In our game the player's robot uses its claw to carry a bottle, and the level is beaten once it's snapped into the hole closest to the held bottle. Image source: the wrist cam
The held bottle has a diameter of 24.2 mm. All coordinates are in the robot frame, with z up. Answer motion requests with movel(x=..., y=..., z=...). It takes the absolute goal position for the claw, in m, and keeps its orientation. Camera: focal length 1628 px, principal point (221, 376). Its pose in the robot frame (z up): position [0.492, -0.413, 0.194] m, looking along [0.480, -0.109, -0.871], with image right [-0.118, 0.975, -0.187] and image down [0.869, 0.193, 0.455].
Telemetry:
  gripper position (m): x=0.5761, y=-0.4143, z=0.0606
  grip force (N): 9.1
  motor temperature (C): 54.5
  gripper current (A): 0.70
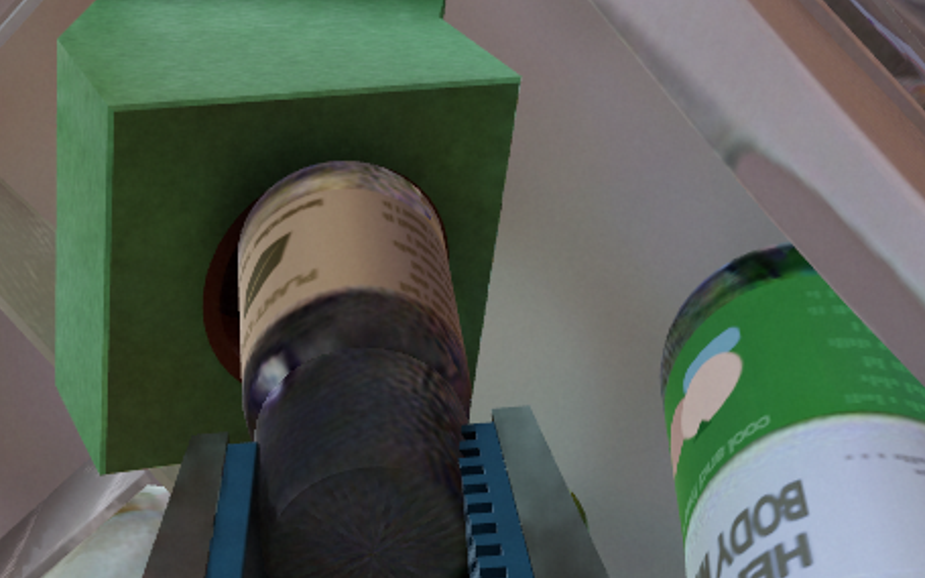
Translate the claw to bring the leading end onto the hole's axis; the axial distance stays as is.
movel(x=0.5842, y=-0.4122, z=0.0594)
